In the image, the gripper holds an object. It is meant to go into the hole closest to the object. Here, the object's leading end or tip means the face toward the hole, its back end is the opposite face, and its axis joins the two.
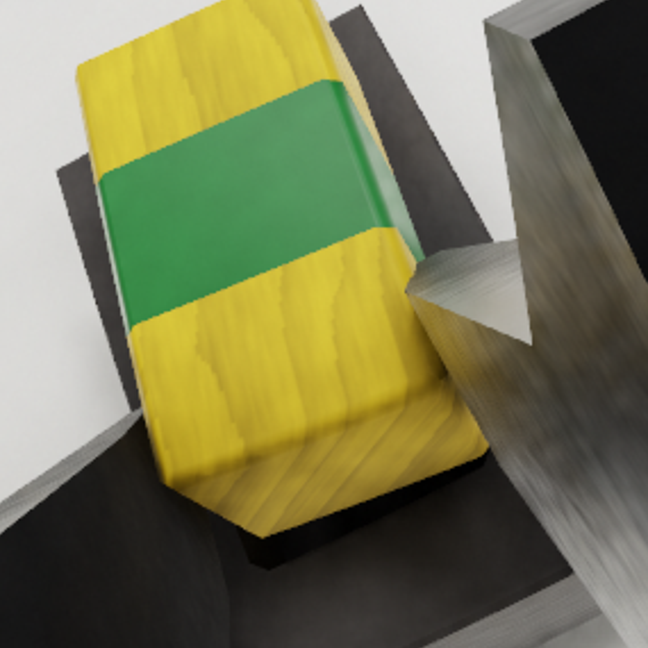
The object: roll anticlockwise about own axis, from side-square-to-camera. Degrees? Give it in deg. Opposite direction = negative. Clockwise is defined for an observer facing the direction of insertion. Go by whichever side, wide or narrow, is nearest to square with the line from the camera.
-20
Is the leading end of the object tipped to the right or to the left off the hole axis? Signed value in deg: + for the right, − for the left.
-1
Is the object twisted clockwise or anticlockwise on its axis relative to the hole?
clockwise
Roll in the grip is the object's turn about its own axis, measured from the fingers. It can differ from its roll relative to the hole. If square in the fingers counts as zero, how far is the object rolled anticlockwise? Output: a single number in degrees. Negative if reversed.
-6
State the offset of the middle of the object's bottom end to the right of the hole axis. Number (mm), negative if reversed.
2.6
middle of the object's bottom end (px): [308, 295]
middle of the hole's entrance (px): [288, 319]
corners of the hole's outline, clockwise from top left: [119, 202], [317, 95], [498, 458], [254, 577]
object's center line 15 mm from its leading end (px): [258, 233]
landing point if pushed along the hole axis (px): [312, 299]
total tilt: 1°
